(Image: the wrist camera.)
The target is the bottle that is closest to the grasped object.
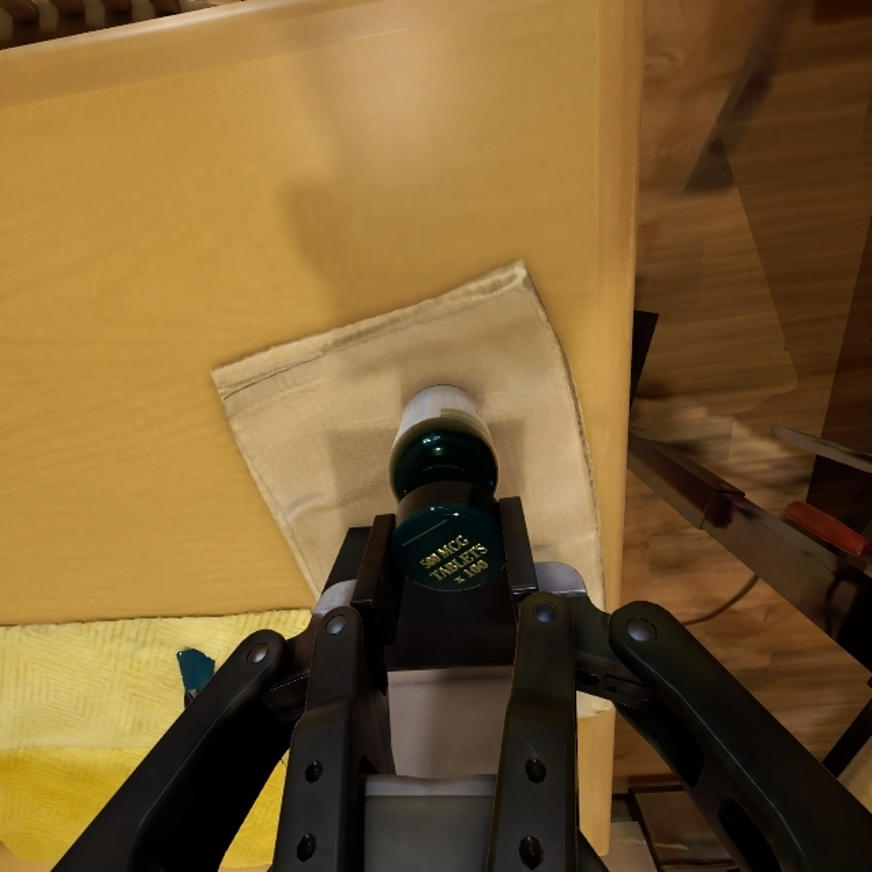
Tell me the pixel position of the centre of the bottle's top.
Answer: [443, 503]
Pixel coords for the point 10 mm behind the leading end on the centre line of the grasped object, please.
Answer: [449, 544]
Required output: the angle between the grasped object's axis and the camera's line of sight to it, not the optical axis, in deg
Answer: 44°
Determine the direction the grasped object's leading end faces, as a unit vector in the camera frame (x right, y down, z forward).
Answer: [0.02, -0.51, 0.86]
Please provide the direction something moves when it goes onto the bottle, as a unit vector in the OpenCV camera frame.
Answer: [0.02, -0.33, 0.94]
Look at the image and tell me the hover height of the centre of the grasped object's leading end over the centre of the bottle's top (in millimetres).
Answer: 8 mm
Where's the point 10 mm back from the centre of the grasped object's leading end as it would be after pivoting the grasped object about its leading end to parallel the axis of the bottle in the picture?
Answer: [449, 540]
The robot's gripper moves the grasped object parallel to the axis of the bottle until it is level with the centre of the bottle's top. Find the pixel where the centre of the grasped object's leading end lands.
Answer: [448, 511]
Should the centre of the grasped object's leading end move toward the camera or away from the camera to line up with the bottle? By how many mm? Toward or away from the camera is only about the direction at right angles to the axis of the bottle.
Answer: Toward, 4 mm
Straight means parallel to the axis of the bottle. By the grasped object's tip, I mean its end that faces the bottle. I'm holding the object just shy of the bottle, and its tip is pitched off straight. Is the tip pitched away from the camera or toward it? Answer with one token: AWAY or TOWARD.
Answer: TOWARD
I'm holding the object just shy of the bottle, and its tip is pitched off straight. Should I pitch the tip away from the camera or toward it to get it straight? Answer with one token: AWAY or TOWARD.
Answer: AWAY
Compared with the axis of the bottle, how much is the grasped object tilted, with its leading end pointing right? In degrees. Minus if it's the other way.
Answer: 1
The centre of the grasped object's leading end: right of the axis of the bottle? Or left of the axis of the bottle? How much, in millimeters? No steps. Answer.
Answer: Right, 2 mm
